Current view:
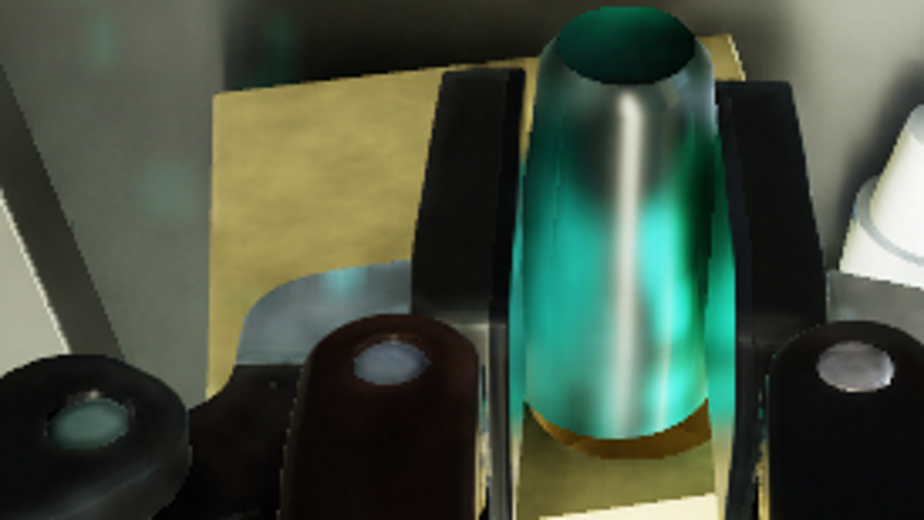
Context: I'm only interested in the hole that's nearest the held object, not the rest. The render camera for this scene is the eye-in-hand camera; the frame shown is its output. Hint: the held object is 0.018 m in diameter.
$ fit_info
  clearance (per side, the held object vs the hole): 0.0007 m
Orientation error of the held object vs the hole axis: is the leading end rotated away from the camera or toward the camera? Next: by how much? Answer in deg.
0.4 deg away
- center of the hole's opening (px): (636, 378)
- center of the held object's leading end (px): (615, 363)
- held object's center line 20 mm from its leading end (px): (615, 183)
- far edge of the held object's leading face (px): (612, 293)
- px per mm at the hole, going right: 11.4
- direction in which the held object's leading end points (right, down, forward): [-0.01, 0.86, 0.51]
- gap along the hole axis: 1.9 mm
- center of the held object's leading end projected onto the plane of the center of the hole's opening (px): (615, 378)
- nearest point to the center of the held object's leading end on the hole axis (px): (635, 363)
